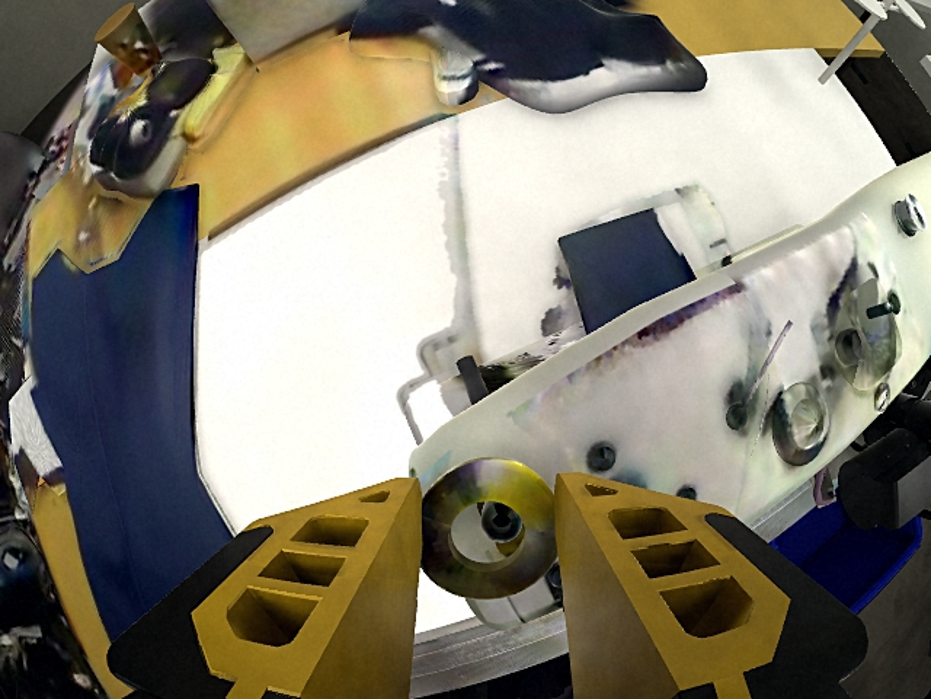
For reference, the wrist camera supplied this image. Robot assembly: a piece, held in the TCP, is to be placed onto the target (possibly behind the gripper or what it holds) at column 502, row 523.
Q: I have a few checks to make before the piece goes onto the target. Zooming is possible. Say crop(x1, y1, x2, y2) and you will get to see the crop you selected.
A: crop(380, 410, 610, 640)
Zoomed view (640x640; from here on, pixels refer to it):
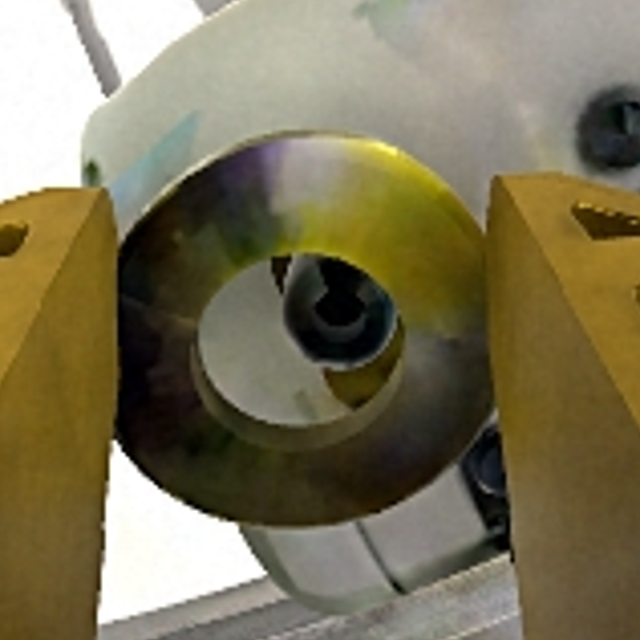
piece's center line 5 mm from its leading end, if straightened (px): (295, 347)
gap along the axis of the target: 11 mm
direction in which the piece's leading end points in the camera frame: [0.05, 0.06, 1.00]

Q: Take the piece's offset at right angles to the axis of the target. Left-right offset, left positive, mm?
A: 4 mm
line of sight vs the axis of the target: 15.7°

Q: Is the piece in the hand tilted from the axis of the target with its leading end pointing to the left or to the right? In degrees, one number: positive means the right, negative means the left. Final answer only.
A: -0.5
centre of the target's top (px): (341, 316)

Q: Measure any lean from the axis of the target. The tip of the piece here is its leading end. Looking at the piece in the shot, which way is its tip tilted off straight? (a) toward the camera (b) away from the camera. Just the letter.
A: a
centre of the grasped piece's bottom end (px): (296, 331)
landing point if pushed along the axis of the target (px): (298, 298)

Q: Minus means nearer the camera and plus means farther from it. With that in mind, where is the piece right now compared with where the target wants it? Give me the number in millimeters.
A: -2 mm

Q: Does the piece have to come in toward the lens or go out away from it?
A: out
